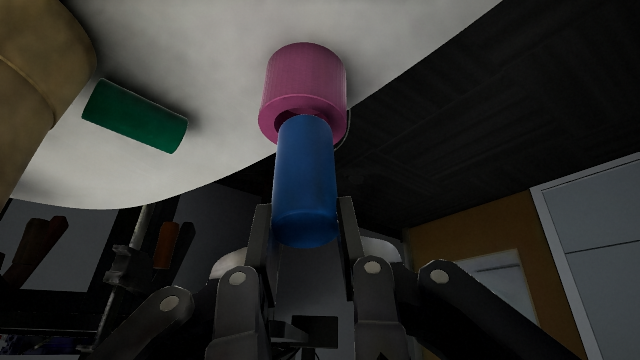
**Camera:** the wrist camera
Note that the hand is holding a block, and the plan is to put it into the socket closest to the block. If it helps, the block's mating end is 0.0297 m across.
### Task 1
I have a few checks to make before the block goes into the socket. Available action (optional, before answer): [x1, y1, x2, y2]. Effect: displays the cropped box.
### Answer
[200, 20, 450, 270]
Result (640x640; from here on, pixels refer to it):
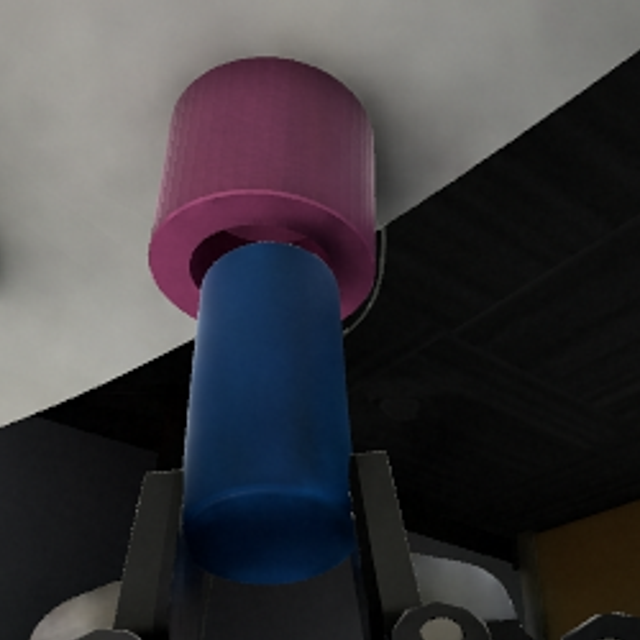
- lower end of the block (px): (270, 295)
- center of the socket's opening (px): (262, 274)
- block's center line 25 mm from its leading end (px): (270, 380)
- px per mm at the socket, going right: 4.3
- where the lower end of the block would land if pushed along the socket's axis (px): (273, 246)
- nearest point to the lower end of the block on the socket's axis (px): (258, 322)
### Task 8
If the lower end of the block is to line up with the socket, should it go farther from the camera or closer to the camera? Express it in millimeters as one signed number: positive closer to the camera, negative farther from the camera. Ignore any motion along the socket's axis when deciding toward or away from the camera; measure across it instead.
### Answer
-10.1
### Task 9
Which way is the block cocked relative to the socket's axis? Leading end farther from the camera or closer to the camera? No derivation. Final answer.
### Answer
farther
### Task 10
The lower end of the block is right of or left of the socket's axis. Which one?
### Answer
right
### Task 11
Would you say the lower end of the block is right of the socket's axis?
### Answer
yes
